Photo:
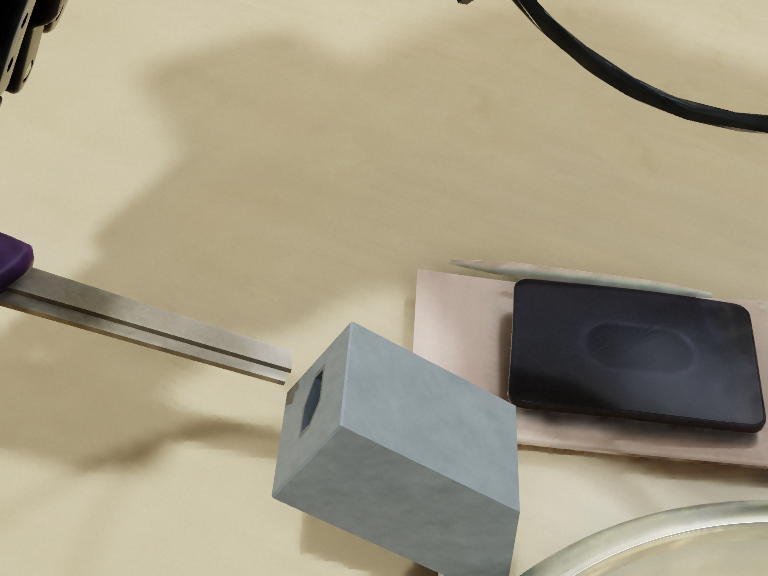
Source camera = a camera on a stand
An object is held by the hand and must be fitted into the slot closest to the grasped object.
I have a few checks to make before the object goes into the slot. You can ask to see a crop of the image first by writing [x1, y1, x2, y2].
[100, 190, 370, 460]
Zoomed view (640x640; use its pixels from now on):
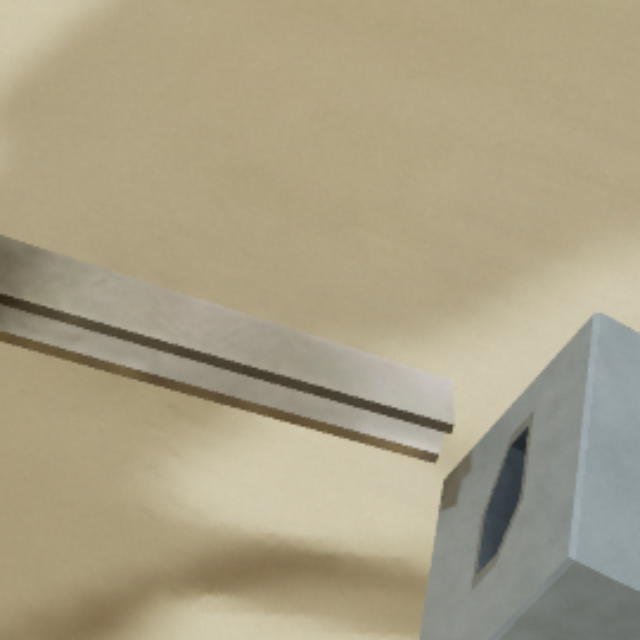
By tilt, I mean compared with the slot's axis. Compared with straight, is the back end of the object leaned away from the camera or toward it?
Away from the camera
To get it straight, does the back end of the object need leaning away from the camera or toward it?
Toward the camera
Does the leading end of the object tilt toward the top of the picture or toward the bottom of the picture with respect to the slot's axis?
up
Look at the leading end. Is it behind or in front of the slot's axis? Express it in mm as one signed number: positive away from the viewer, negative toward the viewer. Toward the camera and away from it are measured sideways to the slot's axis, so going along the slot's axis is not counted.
5.0
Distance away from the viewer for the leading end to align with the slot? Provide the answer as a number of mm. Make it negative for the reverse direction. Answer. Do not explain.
-5.0
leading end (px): [453, 424]
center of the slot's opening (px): [503, 499]
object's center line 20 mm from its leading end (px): [256, 366]
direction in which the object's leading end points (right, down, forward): [0.95, 0.29, 0.14]
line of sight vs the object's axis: 85°
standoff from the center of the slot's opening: 6.4 mm
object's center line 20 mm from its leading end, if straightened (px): [275, 336]
